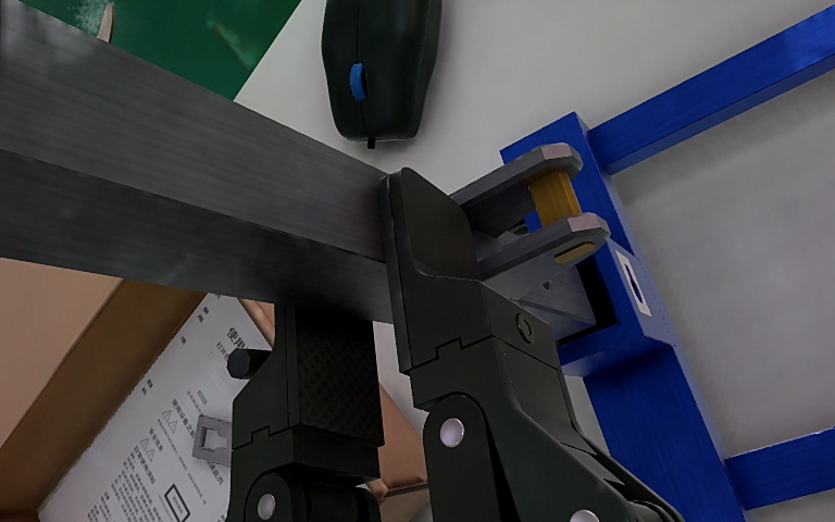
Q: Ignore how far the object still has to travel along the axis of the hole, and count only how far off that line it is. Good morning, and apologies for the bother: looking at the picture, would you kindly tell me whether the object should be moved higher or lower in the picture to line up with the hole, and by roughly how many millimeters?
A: Higher, by 2 mm
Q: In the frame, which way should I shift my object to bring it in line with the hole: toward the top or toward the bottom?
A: top
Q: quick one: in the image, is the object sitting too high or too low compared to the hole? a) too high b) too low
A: b
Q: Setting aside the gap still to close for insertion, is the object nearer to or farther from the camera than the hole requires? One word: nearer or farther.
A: farther
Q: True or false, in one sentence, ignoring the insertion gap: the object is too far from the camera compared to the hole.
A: True, it is too far from the camera.
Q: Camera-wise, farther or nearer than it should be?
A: Farther
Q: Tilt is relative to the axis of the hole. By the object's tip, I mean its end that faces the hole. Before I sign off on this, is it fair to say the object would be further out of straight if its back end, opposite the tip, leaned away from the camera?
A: Yes
